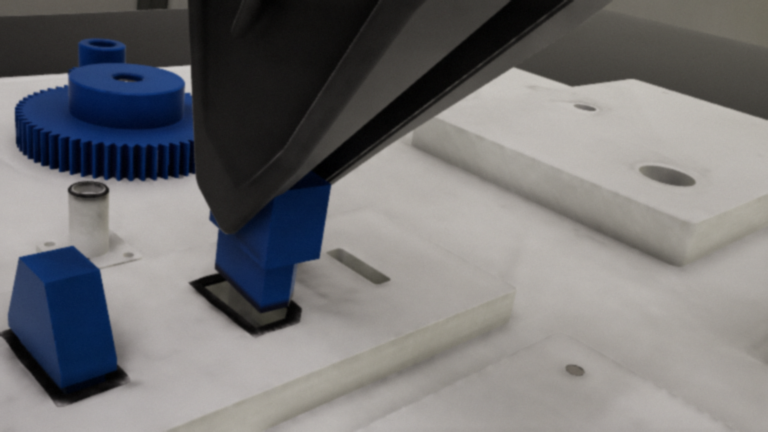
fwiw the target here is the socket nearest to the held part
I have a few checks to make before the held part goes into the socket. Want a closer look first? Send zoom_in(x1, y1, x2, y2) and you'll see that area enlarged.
zoom_in(170, 160, 360, 350)
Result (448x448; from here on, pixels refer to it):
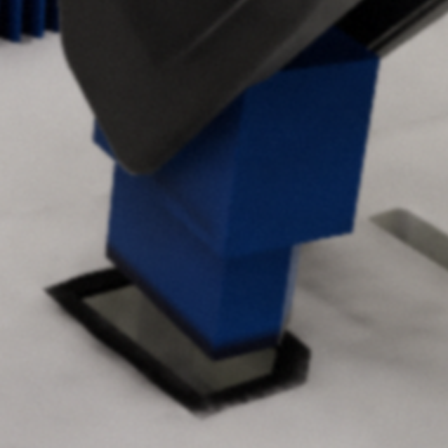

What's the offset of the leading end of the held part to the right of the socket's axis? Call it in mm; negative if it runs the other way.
1

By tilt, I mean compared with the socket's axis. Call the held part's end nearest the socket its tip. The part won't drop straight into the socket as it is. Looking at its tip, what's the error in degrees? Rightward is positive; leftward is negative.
-1.8°

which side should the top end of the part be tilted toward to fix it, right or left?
left

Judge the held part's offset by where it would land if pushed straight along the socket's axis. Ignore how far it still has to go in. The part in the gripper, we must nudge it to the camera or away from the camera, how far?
Away from the camera, 2 mm.

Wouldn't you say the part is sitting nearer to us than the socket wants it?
Yes

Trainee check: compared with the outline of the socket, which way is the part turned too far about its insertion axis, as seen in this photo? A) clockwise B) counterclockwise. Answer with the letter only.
A

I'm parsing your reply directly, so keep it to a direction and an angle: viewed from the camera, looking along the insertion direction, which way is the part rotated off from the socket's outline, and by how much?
clockwise 4.9°

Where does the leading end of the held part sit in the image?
(205, 296)

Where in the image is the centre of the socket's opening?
(187, 327)

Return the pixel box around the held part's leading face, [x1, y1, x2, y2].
[105, 244, 287, 359]

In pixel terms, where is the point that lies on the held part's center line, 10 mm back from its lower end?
(219, 186)

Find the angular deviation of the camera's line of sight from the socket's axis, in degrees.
59.8

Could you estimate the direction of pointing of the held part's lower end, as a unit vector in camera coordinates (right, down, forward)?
[-0.17, 0.90, 0.40]

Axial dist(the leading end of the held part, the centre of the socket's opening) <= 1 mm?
No

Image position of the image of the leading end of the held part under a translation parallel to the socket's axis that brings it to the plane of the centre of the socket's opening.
(201, 339)

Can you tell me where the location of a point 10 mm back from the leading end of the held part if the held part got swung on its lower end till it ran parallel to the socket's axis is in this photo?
(215, 185)

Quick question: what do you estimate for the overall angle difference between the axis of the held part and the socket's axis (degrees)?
2.0
